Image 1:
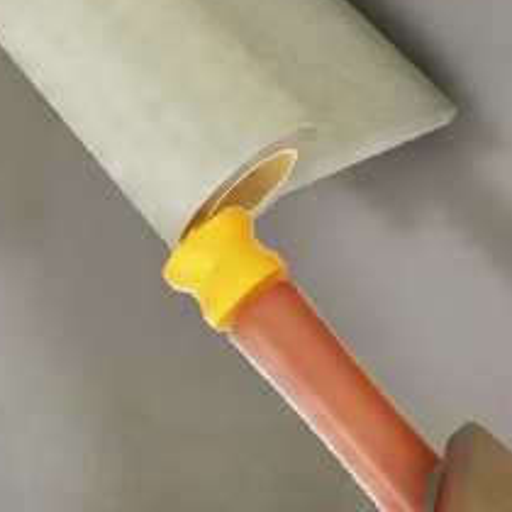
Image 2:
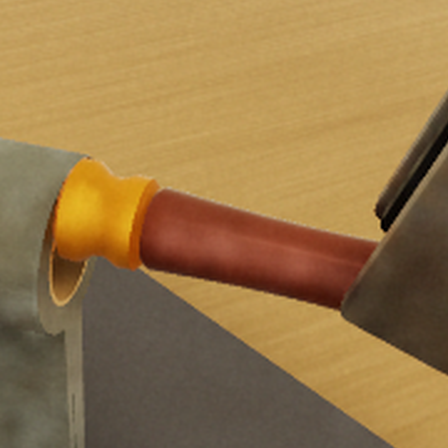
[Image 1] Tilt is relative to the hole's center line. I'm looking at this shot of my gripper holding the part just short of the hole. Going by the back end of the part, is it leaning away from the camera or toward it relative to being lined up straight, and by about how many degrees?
Away from the camera, 2°
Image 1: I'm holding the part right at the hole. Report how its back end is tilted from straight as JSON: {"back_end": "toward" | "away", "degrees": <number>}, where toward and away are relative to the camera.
{"back_end": "away", "degrees": 2}
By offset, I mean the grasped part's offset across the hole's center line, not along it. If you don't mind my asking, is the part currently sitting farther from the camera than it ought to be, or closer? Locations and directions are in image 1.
closer
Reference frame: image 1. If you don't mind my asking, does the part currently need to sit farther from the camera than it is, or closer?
farther
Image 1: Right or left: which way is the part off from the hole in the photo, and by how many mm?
Left, 7.6 mm
